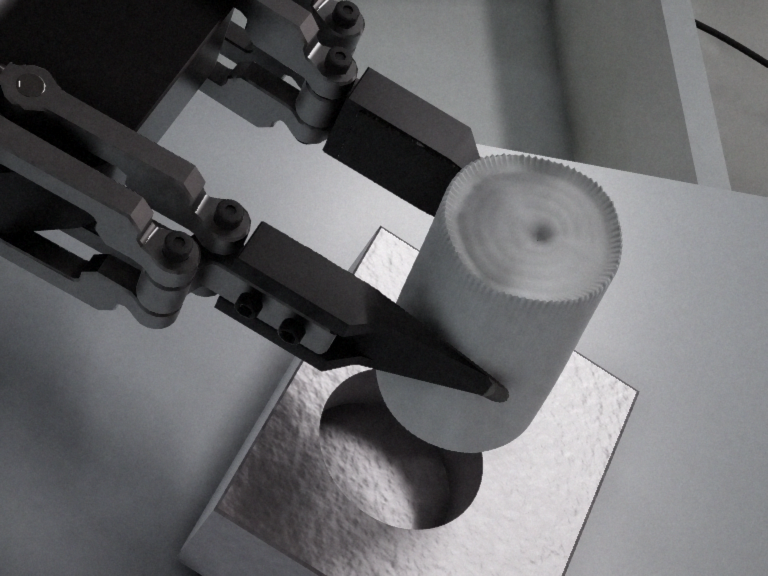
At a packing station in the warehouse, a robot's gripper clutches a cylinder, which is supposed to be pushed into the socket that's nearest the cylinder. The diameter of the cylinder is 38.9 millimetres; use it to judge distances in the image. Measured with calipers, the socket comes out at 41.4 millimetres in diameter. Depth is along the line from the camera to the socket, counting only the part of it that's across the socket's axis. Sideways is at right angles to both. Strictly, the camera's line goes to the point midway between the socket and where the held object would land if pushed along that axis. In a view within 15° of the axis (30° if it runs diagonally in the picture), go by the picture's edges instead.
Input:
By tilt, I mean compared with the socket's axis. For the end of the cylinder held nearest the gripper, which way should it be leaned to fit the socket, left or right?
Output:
right
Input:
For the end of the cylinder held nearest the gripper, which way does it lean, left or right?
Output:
left
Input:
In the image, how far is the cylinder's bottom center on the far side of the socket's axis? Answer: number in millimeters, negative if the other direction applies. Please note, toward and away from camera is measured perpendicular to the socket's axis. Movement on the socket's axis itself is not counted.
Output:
10
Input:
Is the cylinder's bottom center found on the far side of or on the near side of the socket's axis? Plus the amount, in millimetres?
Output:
far side, 10 mm
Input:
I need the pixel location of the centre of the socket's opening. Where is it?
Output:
(402, 446)
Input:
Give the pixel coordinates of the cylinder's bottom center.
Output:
(456, 381)
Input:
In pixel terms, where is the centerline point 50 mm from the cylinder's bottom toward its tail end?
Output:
(516, 260)
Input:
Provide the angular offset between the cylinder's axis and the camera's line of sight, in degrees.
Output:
33.3°
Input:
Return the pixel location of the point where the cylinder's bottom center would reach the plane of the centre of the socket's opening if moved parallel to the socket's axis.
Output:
(423, 416)
